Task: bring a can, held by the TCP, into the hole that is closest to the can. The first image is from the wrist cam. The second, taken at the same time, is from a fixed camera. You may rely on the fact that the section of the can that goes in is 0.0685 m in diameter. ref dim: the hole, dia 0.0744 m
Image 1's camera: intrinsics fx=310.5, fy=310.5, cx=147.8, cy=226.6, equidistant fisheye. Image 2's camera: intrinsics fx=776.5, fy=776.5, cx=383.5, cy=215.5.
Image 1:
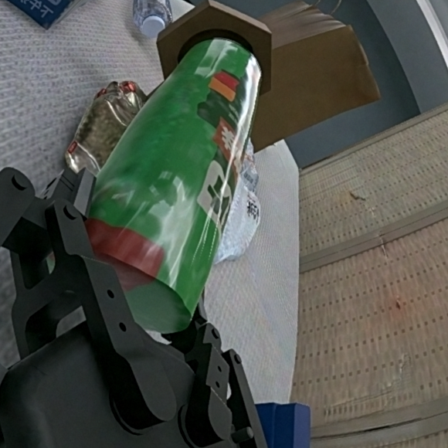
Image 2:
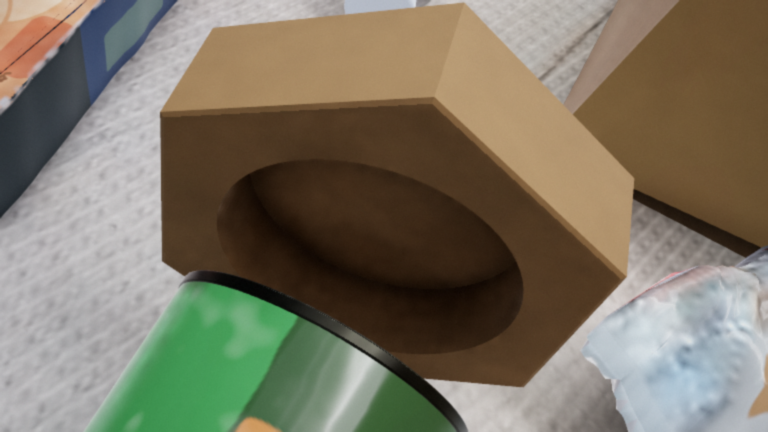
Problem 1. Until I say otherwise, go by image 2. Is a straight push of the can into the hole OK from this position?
Not yet. Swing the can's tail end 11° to the right and 12° toward the viewer, pivoting on its leading end. Shift the can 2.4 mm to the right and 2.4 mm away from the viewer. Then guide it straight in.

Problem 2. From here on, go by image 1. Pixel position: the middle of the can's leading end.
(220, 75)

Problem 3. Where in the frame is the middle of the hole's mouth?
(217, 65)

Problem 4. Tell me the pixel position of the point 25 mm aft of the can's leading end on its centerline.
(214, 88)

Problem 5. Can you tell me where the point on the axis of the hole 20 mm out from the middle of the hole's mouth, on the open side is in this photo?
(219, 75)

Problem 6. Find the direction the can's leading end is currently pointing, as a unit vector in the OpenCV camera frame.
[0.37, -0.76, 0.53]

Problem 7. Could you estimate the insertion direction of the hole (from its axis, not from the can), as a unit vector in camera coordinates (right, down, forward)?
[0.09, -0.81, 0.58]

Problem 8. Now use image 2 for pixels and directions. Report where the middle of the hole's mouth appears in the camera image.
(365, 270)

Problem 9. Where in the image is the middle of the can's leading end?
(322, 363)

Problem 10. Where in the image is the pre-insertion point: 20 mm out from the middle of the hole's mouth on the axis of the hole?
(341, 342)

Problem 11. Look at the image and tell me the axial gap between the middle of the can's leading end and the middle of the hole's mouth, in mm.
27.5

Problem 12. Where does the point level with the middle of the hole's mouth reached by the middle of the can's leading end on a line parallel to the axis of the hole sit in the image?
(357, 261)

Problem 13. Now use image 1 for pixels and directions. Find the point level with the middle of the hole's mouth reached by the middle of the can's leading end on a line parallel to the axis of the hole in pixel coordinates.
(218, 62)

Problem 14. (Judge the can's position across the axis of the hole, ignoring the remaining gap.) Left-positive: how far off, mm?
-1.1 mm

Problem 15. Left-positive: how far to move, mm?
1.1 mm
